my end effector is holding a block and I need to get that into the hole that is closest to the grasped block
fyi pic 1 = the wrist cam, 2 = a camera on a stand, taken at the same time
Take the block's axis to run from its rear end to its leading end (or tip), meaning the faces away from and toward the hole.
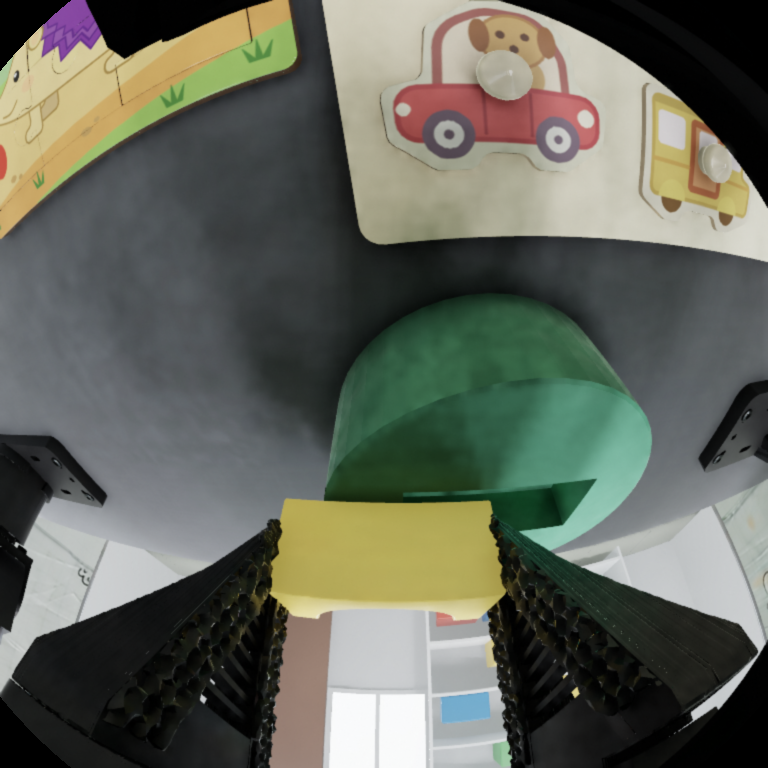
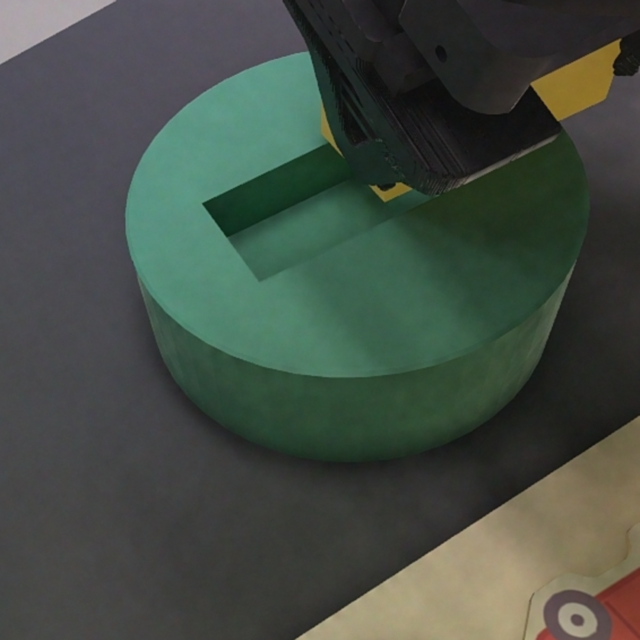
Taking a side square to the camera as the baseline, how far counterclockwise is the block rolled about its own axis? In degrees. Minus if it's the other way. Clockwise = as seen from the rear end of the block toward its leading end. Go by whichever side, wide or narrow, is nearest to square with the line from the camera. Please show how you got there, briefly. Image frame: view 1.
Across its leading end, its midline runs from (295, 520) to (479, 522)
Square to the camera, that would run from (295, 519) to (479, 522)
So it's rolled about 0°
=> 0
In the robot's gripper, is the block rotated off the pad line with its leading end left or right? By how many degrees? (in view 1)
Right, 2°
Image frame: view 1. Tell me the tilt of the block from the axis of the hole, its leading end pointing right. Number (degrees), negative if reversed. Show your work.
Leading end at (387, 524)
20 mm back along its center line: (386, 585)
If it were straight, that would be at (387, 585)
The difference has a component of 0.6 px left
At about 3.56 px/mm, that's 0.6 / 3.56 = 0.2 mm
Its rear end leans asin(0.2 / 20) = 1° that way, so its leading end points right
=> +1
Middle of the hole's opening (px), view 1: (497, 513)
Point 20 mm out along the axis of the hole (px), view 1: (509, 572)
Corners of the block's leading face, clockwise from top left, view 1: (285, 496), (490, 499), (471, 540), (303, 538)
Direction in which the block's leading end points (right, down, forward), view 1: [0.02, -0.63, 0.78]
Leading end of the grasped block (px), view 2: (457, 119)
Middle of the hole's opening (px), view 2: (339, 188)
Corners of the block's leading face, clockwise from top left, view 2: (321, 135), (525, 41), (604, 101), (384, 204)
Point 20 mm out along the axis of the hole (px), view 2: (339, 126)
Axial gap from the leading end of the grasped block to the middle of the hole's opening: 0.5 mm
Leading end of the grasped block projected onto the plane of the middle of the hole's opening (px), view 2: (457, 121)
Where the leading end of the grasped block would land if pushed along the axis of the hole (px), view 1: (387, 522)
